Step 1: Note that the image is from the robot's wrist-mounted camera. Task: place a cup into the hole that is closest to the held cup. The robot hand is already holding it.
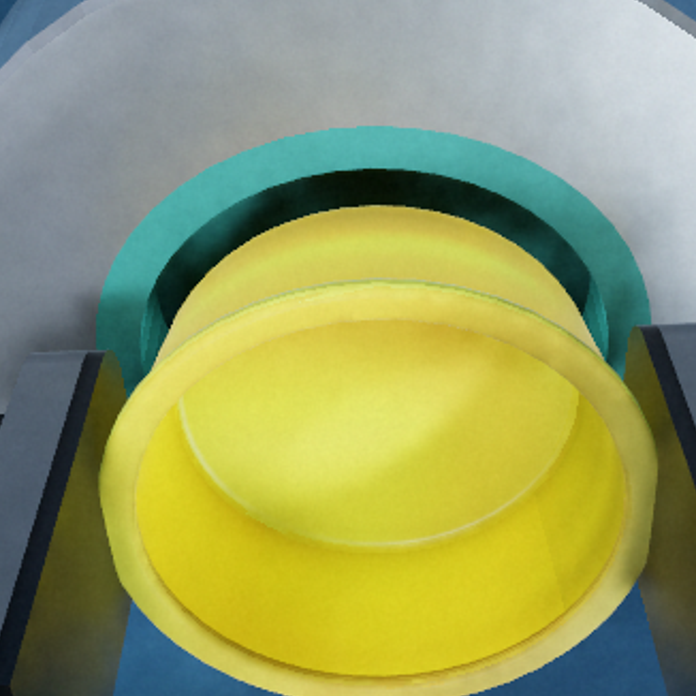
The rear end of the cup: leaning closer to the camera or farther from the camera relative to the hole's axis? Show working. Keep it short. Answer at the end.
If it were straight, the cup would be seen about 44° from end-on
It's seen about 37° from end-on
Its rear end leans 44 - 37 = 7° closer to the camera, so its leading end points farther from the camera
=> Closer
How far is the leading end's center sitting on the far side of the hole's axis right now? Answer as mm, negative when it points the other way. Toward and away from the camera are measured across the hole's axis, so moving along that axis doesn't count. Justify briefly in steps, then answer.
Leading end at [378, 390], hole at [375, 363]
Gap along the axis ≈ 4.1 mm
Pushed straight in, it lands at [377, 362]
Its miss has a component of 0.9 px closer to the camera
Scale that way ≈ 7.36 px/mm
Offset = 0.9 / 7.36 = 0.1 mm
=> -0.1
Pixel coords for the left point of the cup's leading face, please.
[162, 395]
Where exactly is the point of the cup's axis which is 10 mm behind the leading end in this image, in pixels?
[379, 458]
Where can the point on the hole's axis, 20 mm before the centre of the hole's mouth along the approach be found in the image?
[378, 520]
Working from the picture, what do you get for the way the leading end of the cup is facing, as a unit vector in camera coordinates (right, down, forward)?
[-0.02, -0.56, 0.83]
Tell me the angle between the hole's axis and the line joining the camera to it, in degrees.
43
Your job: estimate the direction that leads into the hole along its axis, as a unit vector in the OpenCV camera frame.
[-0.02, -0.67, 0.75]
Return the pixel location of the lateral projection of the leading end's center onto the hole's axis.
[375, 391]
